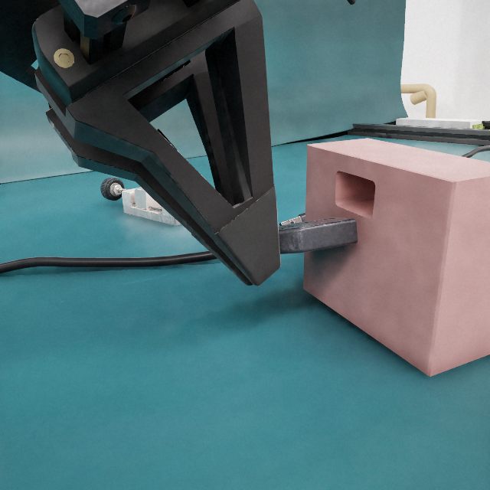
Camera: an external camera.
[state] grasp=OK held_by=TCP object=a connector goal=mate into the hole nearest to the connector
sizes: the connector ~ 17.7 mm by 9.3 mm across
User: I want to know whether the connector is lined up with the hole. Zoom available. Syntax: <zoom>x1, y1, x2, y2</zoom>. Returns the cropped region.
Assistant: <zoom>230, 120, 450, 340</zoom>
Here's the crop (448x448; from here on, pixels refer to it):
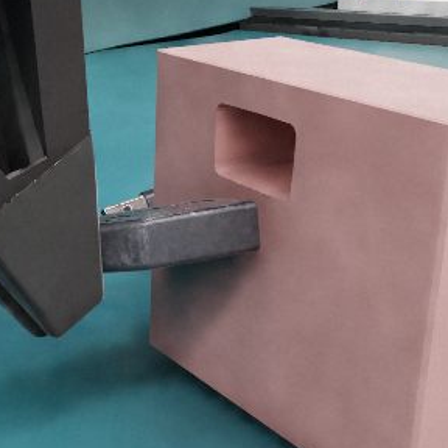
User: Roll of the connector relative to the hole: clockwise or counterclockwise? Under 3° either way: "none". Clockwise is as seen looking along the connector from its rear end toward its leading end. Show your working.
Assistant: Across its leading end, its midline runs from [231, 198] to [235, 247]
Matched to the hole, that would run from [235, 199] to [232, 246]
So it's rolled about 14° counterclockwise
=> counterclockwise
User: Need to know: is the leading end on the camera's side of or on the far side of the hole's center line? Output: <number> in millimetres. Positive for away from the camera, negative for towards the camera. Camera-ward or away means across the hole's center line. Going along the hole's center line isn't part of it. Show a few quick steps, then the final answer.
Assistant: Leading end at [233, 223], hole at [252, 150]
Gap along the axis ≈ 1.4 mm
Pushed straight in, it lands at [239, 221]
Its miss has a component of 24.2 px away from the camera
Scale that way ≈ 3.37 px/mm
Offset = 24.2 / 3.37 = 7.2 mm
=> 7.2
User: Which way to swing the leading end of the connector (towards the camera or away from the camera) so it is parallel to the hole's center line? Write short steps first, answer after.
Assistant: If it were straight, the connector would be seen about 54° from end-on
It's seen about 57° from end-on
Its rear end leans 57 - 54 = 3° away from the camera, so its leading end points towards the camera
=> away
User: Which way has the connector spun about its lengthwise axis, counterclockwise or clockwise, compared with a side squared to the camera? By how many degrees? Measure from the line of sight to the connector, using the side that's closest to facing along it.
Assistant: clockwise, 8°
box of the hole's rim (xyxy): [213, 100, 296, 204]
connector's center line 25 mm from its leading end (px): [113, 243]
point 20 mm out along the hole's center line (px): [158, 165]
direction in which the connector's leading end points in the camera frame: [0.92, -0.15, 0.36]
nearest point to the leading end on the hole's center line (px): [246, 151]
